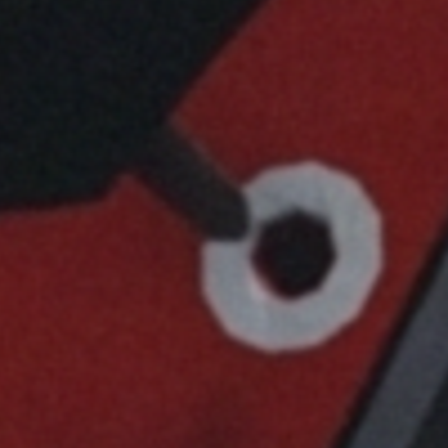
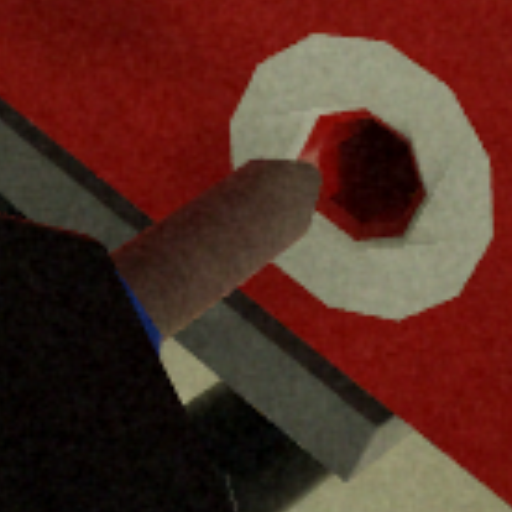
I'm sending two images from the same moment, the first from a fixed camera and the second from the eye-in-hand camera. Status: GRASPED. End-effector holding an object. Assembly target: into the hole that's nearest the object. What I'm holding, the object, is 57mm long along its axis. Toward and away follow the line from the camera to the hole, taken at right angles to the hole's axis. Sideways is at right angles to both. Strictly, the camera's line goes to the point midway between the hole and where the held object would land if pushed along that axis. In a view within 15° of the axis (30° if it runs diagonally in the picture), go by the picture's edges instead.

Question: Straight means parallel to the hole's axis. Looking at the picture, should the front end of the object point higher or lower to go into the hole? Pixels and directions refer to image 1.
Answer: higher
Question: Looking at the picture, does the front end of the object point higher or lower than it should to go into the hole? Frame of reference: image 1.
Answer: lower
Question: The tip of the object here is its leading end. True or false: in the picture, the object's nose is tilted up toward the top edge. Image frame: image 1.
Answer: False
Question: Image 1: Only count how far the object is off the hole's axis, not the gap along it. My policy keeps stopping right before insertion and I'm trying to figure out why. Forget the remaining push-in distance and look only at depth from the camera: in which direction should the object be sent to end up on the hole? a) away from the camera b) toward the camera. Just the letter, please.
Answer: b
